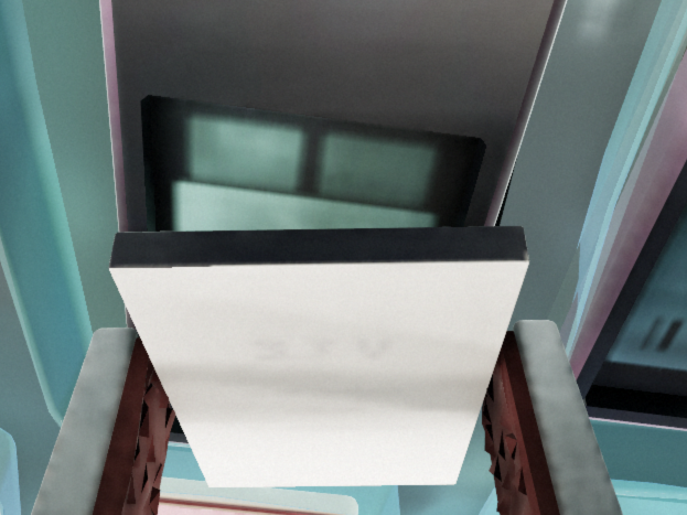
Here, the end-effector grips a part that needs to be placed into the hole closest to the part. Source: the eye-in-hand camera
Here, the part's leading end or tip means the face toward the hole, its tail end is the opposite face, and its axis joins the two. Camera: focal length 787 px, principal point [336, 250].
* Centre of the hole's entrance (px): [293, 311]
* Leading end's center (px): [327, 373]
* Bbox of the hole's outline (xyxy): [138, 89, 493, 459]
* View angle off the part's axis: 64 deg
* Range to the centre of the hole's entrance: 12.0 cm
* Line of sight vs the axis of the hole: 45 deg
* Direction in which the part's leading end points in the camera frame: [-0.01, -0.82, 0.57]
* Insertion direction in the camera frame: [0.05, -0.65, 0.76]
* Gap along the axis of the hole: 13.6 mm
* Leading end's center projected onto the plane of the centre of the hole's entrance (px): [332, 303]
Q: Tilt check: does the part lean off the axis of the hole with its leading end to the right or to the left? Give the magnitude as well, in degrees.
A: 5 deg left
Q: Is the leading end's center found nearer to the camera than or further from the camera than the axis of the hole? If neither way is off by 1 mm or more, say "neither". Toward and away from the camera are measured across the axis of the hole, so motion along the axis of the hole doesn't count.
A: Nearer
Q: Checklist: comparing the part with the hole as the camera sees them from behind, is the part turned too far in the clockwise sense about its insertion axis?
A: No
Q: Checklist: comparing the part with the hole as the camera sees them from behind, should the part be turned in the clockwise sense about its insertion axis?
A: Yes
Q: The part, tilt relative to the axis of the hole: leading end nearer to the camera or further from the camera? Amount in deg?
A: 14 deg nearer
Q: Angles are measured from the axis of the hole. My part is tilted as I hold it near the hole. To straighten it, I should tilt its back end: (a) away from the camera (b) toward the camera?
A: b
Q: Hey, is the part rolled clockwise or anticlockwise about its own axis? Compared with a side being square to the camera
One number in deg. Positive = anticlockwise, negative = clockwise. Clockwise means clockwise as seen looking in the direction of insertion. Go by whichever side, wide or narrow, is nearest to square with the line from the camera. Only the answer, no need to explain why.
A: 1
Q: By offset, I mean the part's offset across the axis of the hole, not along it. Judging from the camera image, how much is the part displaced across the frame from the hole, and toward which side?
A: 5.7 mm toward the right
